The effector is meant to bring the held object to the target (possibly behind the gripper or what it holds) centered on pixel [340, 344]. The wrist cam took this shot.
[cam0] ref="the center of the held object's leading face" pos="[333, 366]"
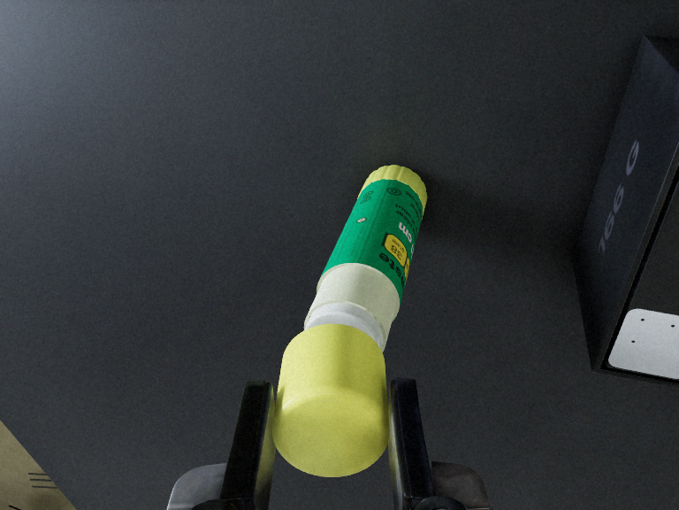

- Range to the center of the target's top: 18.8 cm
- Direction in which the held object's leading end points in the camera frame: [0.02, -0.46, 0.89]
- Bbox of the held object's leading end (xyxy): [282, 323, 384, 405]
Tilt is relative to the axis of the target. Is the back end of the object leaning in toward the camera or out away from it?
toward
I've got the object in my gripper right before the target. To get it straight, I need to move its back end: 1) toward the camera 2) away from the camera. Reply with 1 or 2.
2
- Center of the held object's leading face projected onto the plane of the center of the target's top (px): [341, 345]
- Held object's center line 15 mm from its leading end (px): [332, 400]
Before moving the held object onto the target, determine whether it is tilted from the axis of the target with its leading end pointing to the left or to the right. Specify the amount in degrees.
11° left
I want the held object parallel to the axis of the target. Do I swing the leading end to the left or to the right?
Right
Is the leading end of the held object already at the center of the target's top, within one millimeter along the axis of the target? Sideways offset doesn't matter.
No
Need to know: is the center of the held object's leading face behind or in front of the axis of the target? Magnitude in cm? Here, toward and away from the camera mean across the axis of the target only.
0.01 cm behind
